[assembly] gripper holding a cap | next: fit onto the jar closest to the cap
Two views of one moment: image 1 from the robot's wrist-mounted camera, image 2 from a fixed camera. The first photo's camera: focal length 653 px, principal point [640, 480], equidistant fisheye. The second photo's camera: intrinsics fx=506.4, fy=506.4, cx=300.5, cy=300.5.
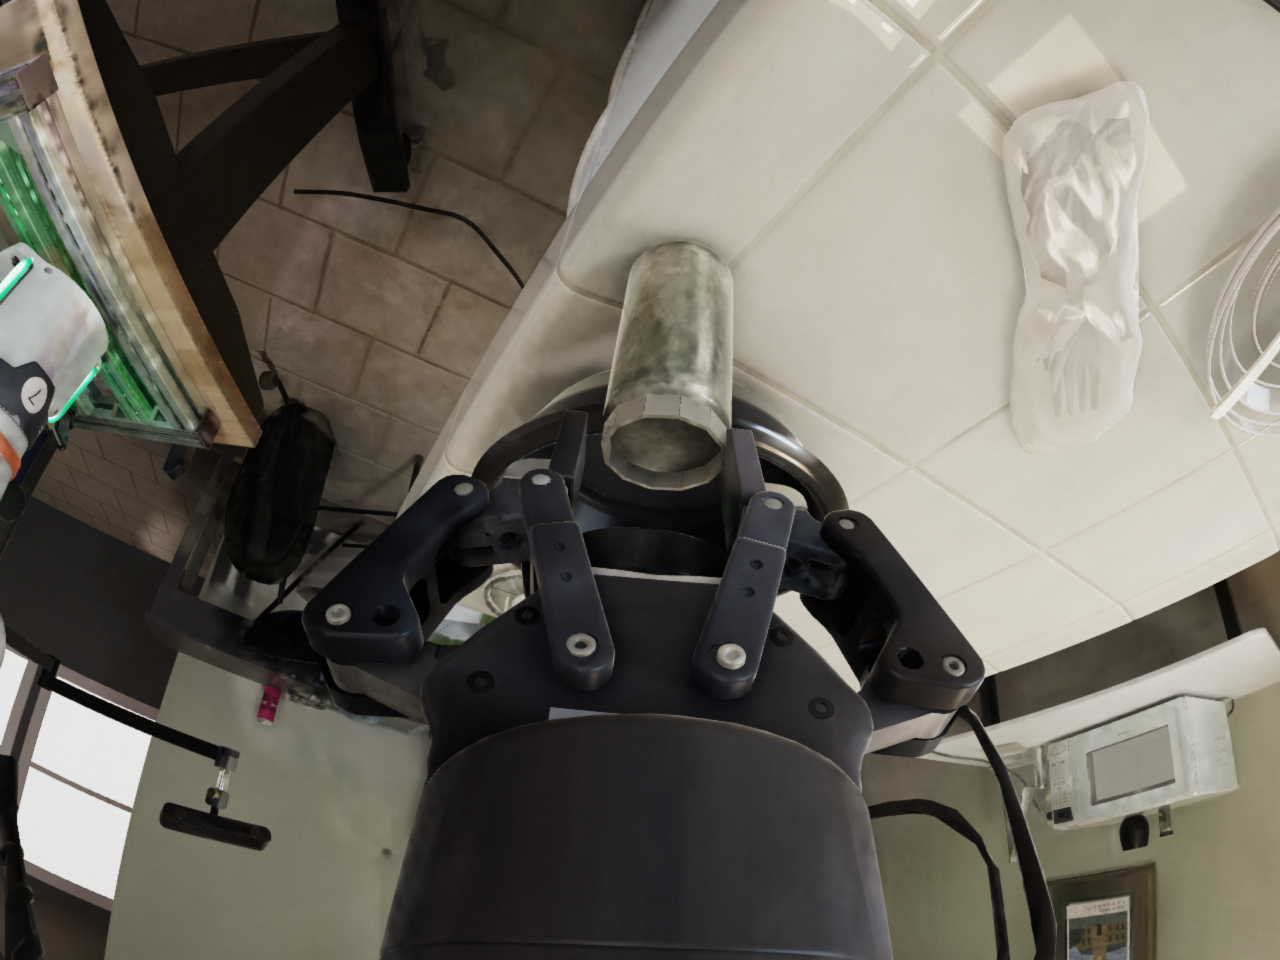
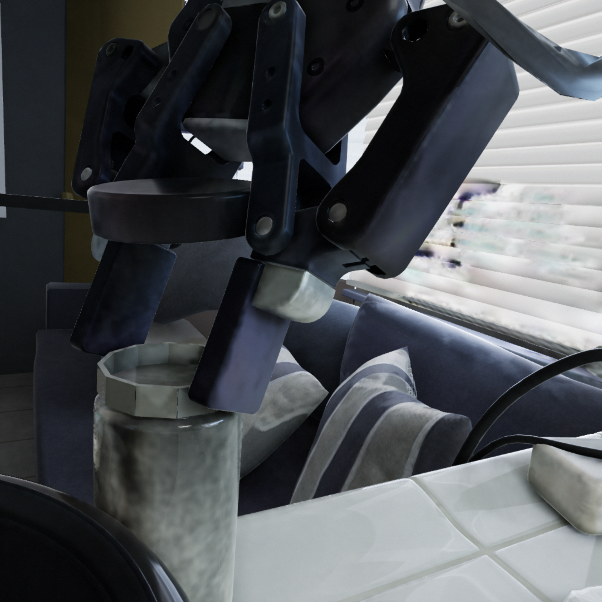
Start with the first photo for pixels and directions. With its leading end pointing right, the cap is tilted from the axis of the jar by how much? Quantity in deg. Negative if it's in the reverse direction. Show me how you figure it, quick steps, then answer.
Leading end at [647, 558]
10 mm back along its center line: [643, 593]
If it were straight, that would be at [644, 591]
The difference has a component of 0.1 px left
At about 3.79 px/mm, that's 0.1 / 3.79 = 0.0 mm
Its tail end leans asin(0.0 / 10) = 0° that way
So: 0
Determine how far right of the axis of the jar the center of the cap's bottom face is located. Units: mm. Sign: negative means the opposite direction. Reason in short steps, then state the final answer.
Leading end at [647, 558], jar at [663, 455]
Gap along the axis ≈ 37.1 mm
Pushed straight on, it lands at [659, 449]
Its miss has a component of 5.2 px left
Scale that way ≈ 3.3 px/mm
Offset = 5.2 / 3.3 = 1.6 mm
So: -1.6
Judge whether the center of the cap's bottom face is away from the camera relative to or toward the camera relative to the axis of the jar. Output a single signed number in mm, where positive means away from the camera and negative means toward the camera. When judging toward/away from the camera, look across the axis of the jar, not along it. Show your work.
The first photo: leading end at [647, 558], jar at [663, 455]
The second photo: leading end at [181, 226], jar at [172, 362]
Let g be the gap along the axis, d the offset away from the first photo's camera, and s the offset to the right in the first photo
s ≈ -1.6 mm
In the first photo it looks 27.9 mm out along the axis: 0.8 g + 0.6 d = 27.9
In the second photo it looks 36.1 mm out along the axis: 0.95 g - 0.22 d - 0.23 s = 36.1
Solving: g = 37.0 mm, d = -2.8 mm
So: -2.8
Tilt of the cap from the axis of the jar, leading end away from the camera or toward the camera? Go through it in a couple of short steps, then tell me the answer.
If it were straight, the cap would be seen about 62° from end-on
It's seen about 71° from end-on
Its tail end leans 71 - 62 = 9° away from the camera, so its leading end points toward the camera
So: Toward
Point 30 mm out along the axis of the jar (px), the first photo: [655, 541]
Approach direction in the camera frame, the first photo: [0.10, -0.82, 0.57]
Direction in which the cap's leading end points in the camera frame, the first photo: [0.10, -0.89, 0.43]
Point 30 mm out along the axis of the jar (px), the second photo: [176, 254]
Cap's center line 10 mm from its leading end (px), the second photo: [178, 188]
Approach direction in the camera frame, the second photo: [-0.09, 0.98, 0.20]
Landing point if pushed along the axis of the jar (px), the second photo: [176, 358]
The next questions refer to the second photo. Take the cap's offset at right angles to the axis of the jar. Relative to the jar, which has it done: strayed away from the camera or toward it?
away
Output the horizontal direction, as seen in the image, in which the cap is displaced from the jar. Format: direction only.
right
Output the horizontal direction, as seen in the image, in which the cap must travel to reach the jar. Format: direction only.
left
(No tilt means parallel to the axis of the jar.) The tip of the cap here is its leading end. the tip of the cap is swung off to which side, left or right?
right
